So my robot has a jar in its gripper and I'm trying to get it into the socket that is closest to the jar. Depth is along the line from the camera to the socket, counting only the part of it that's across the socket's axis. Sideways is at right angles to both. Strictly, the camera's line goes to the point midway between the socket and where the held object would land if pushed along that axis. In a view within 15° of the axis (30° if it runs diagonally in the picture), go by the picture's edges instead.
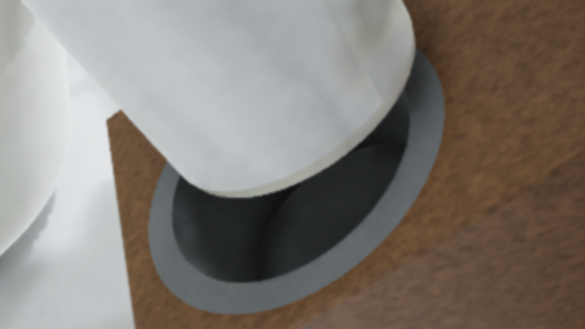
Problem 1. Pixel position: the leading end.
[295, 102]

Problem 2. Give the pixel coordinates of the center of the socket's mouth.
[280, 161]

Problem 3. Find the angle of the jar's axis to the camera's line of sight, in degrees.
58

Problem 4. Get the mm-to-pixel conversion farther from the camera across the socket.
3.6

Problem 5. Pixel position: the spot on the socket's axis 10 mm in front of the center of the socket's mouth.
[249, 127]

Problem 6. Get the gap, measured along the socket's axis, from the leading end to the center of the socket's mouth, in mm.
3

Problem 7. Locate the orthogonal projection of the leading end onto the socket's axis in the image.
[271, 151]

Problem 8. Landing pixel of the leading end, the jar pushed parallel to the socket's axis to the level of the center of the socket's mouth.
[304, 112]

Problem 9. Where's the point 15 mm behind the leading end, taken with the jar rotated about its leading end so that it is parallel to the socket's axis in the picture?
[248, 47]

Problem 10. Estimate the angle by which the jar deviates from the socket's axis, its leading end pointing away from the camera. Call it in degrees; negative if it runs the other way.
-5

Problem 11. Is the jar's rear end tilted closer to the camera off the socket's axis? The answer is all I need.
no

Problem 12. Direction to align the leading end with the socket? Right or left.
left

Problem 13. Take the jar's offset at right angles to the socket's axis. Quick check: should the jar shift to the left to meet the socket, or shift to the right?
It should shift to the left.

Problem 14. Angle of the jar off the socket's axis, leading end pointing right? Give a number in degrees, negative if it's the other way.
-4

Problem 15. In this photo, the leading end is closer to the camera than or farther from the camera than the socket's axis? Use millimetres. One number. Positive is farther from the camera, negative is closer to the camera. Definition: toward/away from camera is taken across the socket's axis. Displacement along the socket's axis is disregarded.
+6
